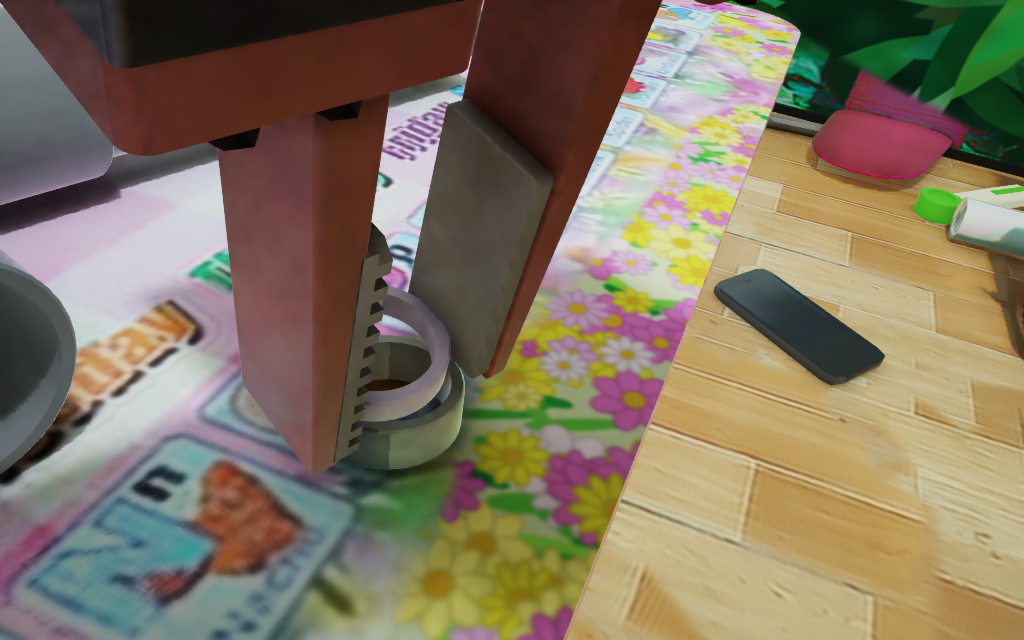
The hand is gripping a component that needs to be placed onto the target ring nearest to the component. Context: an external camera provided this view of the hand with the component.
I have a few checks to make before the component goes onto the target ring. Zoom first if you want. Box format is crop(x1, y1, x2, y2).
crop(190, 180, 580, 570)
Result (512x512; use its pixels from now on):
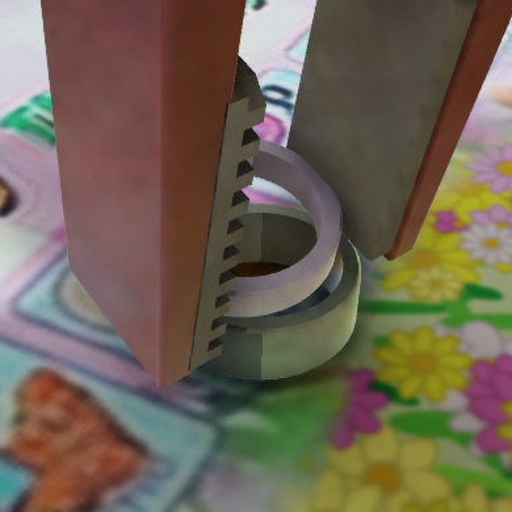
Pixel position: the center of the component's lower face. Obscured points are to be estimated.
(235, 234)
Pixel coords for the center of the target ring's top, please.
(262, 261)
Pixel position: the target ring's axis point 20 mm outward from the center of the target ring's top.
(269, 126)
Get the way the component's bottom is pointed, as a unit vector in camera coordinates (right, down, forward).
[-0.23, 0.65, 0.72]
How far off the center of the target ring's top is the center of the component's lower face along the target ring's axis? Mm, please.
5.9 mm
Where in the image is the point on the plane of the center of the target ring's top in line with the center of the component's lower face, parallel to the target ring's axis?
(234, 272)
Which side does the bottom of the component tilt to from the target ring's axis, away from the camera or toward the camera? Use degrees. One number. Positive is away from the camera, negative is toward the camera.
12.4
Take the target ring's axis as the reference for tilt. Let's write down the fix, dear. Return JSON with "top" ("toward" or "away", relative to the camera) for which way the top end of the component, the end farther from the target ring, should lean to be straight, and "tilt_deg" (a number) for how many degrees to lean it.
{"top": "away", "tilt_deg": 12.4}
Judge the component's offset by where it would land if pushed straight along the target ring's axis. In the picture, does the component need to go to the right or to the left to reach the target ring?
It needs to go to the right.
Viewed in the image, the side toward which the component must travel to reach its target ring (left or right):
Right
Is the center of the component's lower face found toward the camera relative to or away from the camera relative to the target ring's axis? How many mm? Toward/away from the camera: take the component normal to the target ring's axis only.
2.2 mm toward
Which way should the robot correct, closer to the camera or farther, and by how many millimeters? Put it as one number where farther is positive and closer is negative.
+2.2 mm
